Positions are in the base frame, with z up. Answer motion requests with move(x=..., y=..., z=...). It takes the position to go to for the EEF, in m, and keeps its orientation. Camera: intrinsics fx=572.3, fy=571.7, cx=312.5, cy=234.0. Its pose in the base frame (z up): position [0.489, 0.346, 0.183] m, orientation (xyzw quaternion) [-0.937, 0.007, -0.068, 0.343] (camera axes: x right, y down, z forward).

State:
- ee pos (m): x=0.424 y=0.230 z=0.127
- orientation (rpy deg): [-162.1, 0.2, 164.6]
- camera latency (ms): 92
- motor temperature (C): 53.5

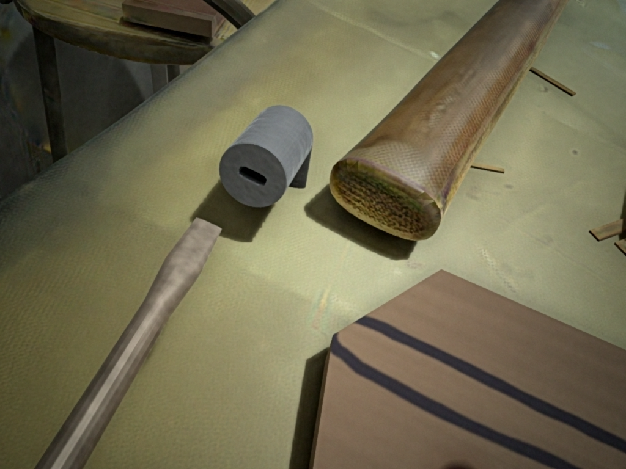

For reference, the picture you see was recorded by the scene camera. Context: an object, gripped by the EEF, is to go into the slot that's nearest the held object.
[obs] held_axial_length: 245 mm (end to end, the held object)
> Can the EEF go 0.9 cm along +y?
move(x=0.424, y=0.239, z=0.127)
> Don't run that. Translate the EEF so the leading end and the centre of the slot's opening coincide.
move(x=0.435, y=0.258, z=0.117)
